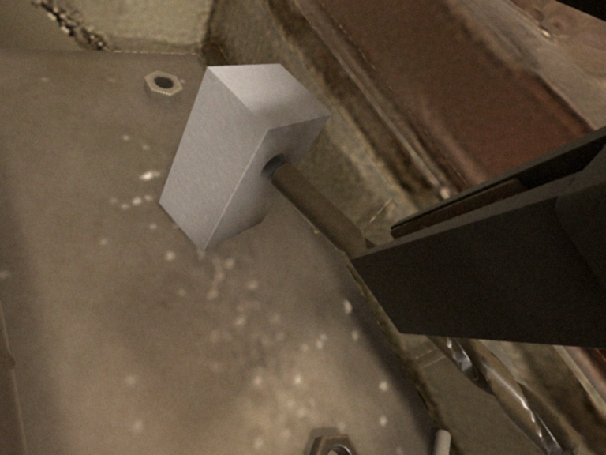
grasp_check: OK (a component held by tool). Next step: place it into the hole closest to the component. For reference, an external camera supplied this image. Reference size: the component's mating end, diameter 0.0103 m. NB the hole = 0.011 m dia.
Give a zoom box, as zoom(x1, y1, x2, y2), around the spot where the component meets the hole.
zoom(230, 150, 350, 270)
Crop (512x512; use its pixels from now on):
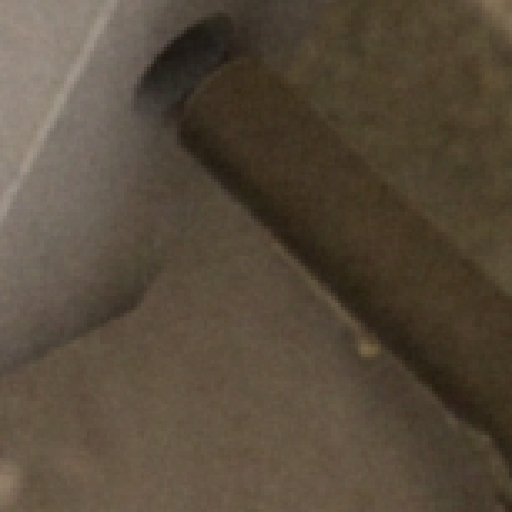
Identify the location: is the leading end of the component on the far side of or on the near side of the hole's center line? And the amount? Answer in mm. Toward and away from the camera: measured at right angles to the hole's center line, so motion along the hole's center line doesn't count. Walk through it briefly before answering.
Leading end at (217, 99), hole at (182, 65)
Gap along the axis ≈ 1.9 mm
Pushed straight in, it lands at (202, 84)
Its miss has a component of 27.3 px to the far side
Scale that way ≈ 4.22 px/mm
Offset = 27.3 / 4.22 = 6.5 mm
=> far side, 6.5 mm
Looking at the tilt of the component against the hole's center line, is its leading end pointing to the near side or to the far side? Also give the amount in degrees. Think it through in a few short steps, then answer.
If it were straight, the component would be seen about 71° from end-on
It's seen about 64° from end-on
Its rear end leans 71 - 64 = 7° to the near side, so its leading end points to the far side
=> far side, 7 degrees
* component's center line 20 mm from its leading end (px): (378, 256)
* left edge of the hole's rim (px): (133, 113)
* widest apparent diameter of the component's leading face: 122 px
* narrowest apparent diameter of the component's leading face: 54 px
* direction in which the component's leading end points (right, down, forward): [-0.67, -0.67, 0.32]
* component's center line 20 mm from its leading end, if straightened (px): (378, 267)
